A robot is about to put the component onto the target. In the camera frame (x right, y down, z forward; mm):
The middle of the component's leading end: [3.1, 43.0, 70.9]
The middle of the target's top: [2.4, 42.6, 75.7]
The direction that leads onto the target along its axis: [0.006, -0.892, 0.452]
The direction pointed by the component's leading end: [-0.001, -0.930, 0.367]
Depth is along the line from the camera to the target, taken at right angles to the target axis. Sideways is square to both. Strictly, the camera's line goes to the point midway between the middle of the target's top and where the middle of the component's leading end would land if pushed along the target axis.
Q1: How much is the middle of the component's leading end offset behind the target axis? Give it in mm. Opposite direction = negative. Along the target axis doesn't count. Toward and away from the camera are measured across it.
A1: -4.1

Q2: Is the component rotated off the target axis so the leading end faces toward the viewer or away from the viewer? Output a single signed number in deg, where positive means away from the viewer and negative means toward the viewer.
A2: -5

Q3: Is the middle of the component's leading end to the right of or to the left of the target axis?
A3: Right
